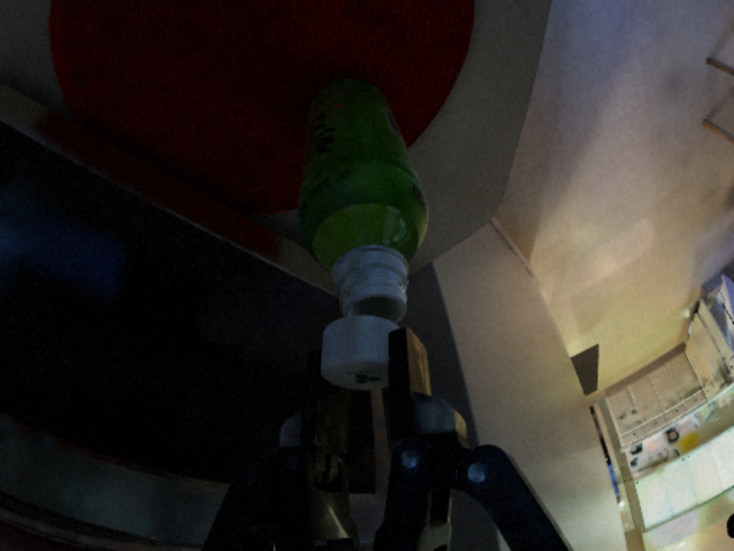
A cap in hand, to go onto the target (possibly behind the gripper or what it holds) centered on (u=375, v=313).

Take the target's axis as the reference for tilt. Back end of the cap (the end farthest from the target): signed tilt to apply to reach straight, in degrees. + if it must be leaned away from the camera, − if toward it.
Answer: -3°
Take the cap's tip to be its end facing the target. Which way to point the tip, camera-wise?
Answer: Away from the camera.
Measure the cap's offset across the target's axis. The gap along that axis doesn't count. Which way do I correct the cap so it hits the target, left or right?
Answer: right
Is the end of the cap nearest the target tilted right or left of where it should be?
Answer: right
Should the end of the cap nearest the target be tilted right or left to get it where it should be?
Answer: left
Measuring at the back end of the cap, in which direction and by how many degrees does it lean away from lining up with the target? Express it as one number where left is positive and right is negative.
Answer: +6°
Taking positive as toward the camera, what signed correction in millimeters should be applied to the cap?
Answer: +2.0 mm
